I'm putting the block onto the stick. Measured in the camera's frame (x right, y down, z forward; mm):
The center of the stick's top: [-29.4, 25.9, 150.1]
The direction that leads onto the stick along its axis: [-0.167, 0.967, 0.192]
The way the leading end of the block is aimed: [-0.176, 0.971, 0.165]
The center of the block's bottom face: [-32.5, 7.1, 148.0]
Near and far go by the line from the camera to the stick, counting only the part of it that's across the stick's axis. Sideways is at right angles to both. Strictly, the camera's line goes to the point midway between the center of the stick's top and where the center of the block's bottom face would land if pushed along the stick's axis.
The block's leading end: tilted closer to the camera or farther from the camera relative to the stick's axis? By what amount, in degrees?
Closer, 1.5°
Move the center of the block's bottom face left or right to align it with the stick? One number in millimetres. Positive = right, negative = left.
6
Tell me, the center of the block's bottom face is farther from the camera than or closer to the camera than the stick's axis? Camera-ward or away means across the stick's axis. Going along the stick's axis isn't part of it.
Farther
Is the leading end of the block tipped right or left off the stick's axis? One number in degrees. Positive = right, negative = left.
-0.7
